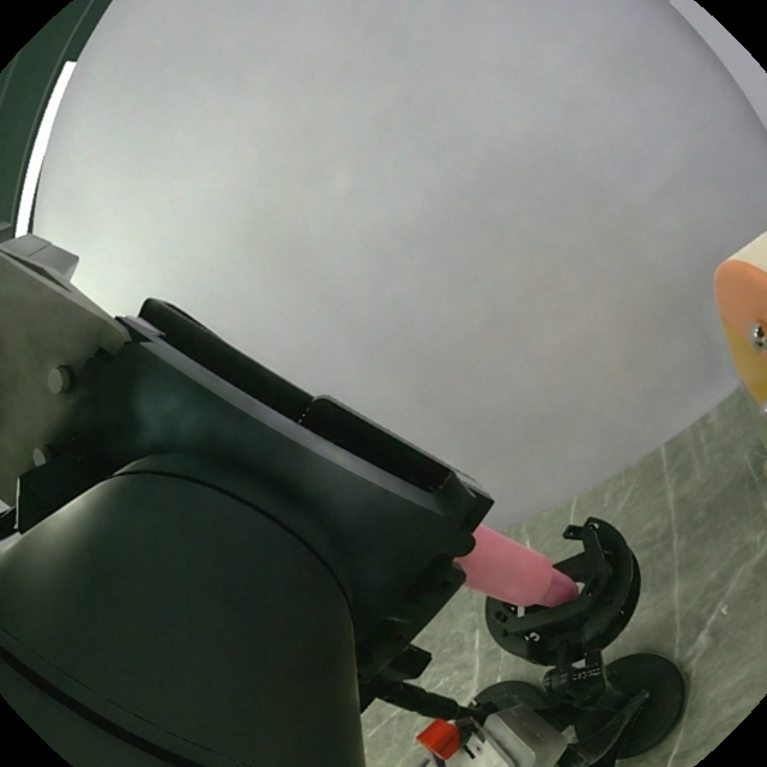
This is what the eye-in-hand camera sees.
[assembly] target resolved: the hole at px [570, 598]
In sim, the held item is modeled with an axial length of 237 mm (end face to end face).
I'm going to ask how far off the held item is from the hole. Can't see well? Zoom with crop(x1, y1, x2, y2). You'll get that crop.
crop(500, 500, 670, 670)
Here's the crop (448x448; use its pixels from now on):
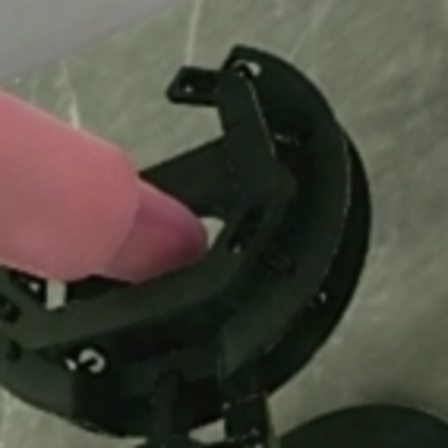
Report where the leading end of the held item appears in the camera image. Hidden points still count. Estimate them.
(183, 251)
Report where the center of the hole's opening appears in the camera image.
(186, 259)
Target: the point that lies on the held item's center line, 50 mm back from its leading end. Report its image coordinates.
(37, 194)
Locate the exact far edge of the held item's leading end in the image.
(166, 234)
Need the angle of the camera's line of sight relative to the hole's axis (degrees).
33°
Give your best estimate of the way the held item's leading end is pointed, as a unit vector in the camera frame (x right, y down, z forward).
[0.85, 0.52, 0.06]
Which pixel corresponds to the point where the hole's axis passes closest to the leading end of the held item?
(145, 220)
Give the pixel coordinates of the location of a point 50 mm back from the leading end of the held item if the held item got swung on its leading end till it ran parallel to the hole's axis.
(90, 162)
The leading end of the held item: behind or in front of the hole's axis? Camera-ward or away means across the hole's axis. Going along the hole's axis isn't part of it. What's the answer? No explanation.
In front
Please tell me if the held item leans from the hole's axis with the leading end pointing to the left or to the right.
Right
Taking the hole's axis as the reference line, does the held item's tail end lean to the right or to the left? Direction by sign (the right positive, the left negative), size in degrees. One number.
-14
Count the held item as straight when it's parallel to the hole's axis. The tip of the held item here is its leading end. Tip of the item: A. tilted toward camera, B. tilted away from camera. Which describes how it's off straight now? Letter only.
A
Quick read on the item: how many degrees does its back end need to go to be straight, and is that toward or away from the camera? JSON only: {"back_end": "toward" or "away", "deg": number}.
{"back_end": "toward", "deg": 7}
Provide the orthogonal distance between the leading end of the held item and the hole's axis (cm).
1.57 cm
